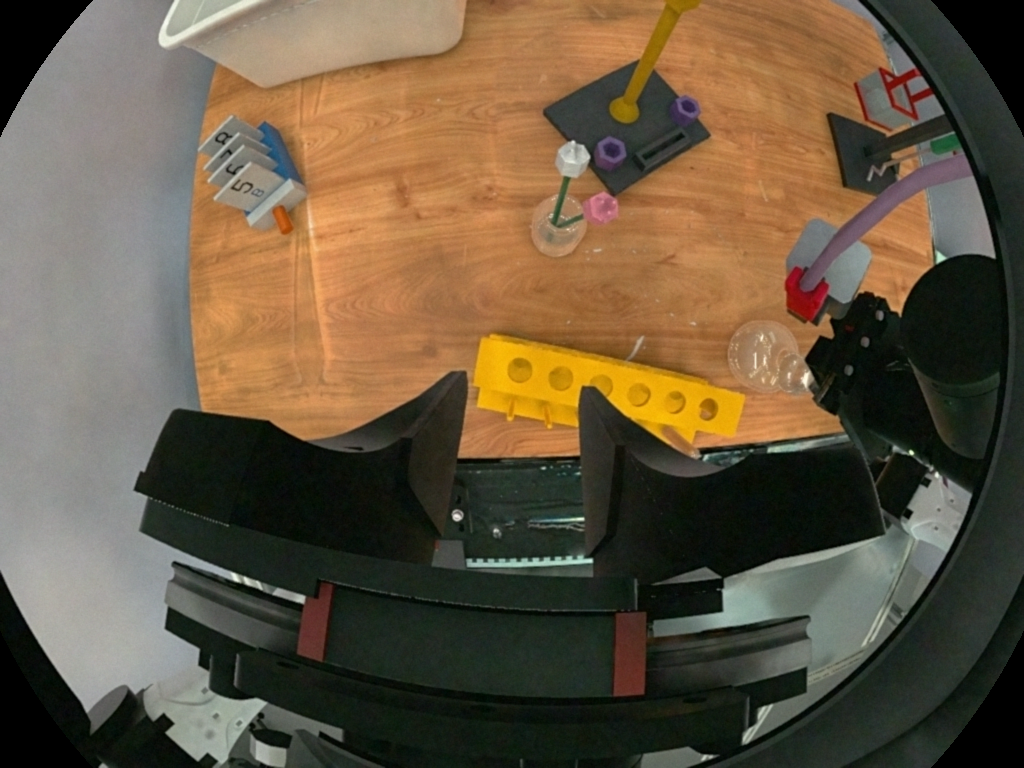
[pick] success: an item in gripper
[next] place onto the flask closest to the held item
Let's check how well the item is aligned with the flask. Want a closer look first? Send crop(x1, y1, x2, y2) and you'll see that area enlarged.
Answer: crop(740, 330, 840, 430)
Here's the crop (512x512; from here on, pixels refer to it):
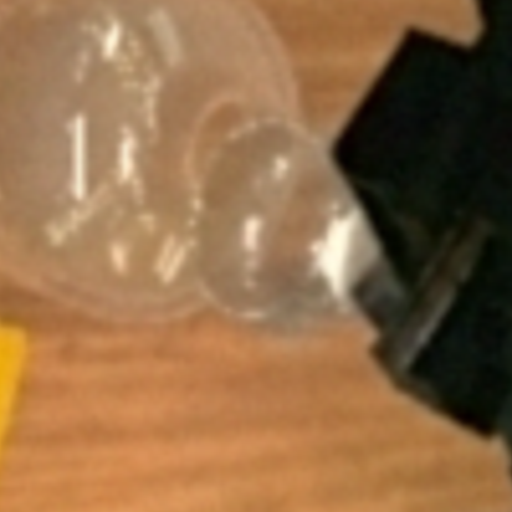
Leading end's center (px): (262,218)
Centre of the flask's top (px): (240,159)
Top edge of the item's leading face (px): (286,113)
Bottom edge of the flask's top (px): (225,236)
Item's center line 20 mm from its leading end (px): (328,243)
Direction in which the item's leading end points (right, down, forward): [0.03, -0.23, 0.97]
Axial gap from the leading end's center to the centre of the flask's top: 14.5 mm
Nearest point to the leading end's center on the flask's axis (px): (285,169)
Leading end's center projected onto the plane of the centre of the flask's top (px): (218,207)
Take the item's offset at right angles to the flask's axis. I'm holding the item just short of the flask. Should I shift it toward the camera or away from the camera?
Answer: I should shift it away from the camera.
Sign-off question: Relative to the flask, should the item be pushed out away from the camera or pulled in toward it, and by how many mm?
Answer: Out away from the camera, 3.3 mm
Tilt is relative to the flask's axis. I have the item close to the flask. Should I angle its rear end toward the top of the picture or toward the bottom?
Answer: Top
